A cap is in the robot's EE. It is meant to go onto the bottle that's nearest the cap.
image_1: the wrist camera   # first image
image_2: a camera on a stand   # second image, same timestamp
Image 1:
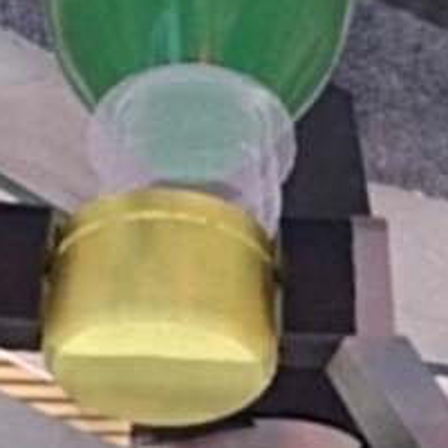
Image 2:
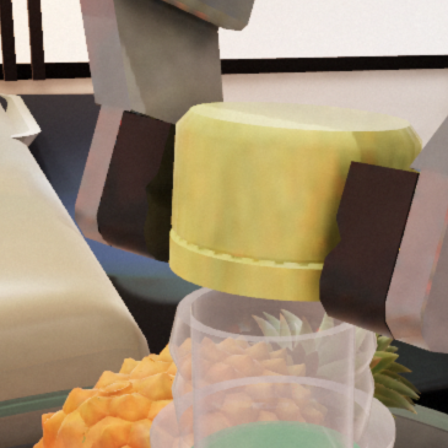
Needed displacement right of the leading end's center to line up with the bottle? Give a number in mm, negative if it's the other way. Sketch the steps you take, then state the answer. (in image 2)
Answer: Leading end at (293, 266), bottle at (274, 306)
Gap along the axis ≈ 6.2 mm
Pushed straight on, it lands at (293, 311)
Its miss has a component of 18.9 px right
Scale that way ≈ 7.72 px/mm
Offset = 18.9 / 7.72 = 2.4 mm
Answer: -2.4
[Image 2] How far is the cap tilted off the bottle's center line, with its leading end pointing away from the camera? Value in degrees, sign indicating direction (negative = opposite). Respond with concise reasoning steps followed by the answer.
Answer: If it were straight, the cap would be seen about 72° from end-on
It's seen about 75° from end-on
Its back end leans 75 - 72 = 3° away from the camera, so its leading end points towards the camera
Answer: -3
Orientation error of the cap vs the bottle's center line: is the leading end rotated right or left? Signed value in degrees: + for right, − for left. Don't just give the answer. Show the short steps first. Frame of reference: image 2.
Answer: Leading end at (293, 266)
10 mm back along its center line: (297, 189)
If it were straight, that would be at (293, 189)
The difference has a component of 4.1 px right
At about 8.01 px/mm, that's 4.1 / 8.01 = 0.5 mm
Its back end leans asin(0.5 / 10) = 3° that way, so its leading end points left
Answer: -3
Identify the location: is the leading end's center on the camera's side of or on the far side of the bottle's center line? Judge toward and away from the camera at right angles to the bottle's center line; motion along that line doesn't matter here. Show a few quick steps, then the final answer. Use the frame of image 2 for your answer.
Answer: Image 2: leading end at (293, 266), bottle at (274, 306)
Image 1: leading end at (164, 260), bottle at (188, 228)
Let g be the gap along the axis, d the offset away from image 2's camera, and s the offset to the right in image 2
s ≈ 2.4 mm
In image 2 it looks 5.1 mm out along the axis: 0.94 g + 0.34 d = 5.1
In image 1 it looks -3.1 mm across the axis (right is positive): 0.7 d - 0.72 s = -3.1
Solving: g = 6.1 mm, d = -2.0 mm
Answer: camera's side
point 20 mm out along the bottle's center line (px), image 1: (184, 338)
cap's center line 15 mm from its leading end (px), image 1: (159, 350)
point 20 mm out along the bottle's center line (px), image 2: (273, 156)
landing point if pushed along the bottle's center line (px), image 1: (166, 229)
